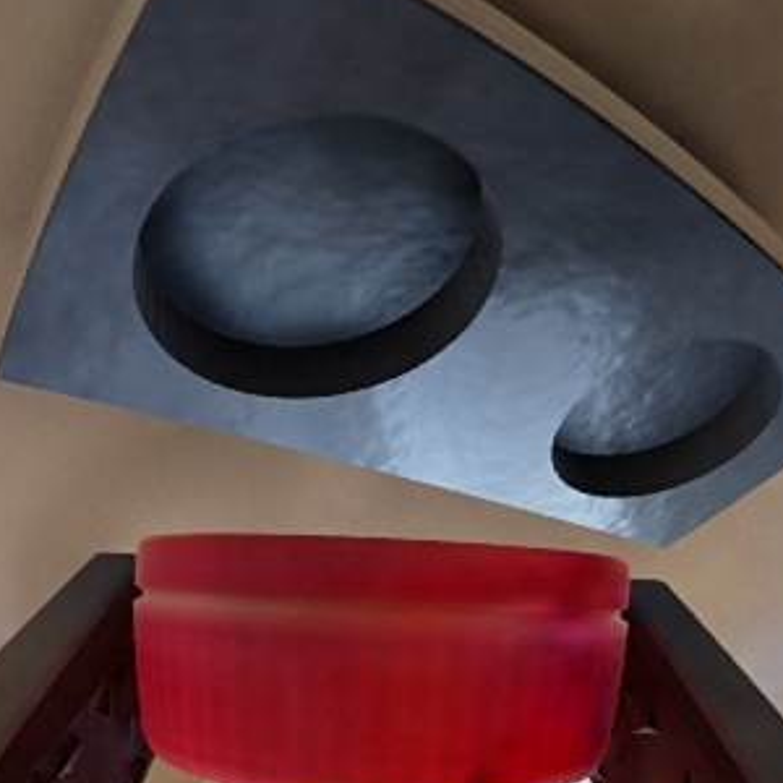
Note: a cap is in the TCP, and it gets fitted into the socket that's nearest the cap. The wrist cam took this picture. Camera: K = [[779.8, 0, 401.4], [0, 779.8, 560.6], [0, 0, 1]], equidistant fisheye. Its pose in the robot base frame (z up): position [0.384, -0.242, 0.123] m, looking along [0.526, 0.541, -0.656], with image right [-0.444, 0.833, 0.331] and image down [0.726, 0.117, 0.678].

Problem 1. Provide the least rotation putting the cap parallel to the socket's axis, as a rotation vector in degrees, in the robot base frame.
[4, -29, -1]
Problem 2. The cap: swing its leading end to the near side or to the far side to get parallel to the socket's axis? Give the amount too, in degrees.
26° to the far side
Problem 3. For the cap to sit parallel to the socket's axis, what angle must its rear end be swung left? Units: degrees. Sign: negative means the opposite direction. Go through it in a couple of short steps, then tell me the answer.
Leading end at x=383, y=552
10 mm back along its center line: x=378, y=670
If it were straight, that would be at x=405, y=660
The difference has a component of 29.2 px left
At about 12.19 px/mm, that's 29.2 / 12.19 = 2.4 mm
Its rear end leans asin(2.4 / 10) = 14° that way, so its leading end points right
Answer: -14
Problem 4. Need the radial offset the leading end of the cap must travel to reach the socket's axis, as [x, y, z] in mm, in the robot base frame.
[2.1, 0.6, -0.7]
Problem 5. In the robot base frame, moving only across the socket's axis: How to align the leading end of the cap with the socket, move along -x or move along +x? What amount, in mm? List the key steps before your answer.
Move right ≈ -0.9 mm, along [-0.56, 0.81, 0.18]
Move to the far side ≈ 2.1 mm, along [0.77, 0.59, -0.24]
x: -0.9 × -0.56 + 2.1 × 0.77 = 2.1 mm
Answer: 2.1 mm +x
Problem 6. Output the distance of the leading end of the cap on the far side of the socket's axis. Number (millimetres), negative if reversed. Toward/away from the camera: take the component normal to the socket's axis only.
-2.1
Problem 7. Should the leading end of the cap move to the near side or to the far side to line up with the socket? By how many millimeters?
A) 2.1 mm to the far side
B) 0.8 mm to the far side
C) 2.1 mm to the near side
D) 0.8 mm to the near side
A
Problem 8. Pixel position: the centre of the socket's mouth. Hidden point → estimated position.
x=320, y=275
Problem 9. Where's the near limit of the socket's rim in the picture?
x=290, y=115
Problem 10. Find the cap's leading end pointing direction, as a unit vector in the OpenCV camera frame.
[0.05, -1.00, 0.03]
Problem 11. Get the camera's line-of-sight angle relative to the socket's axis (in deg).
40
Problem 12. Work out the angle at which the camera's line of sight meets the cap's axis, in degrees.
88
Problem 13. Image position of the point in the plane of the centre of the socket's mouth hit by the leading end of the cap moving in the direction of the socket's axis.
x=325, y=260
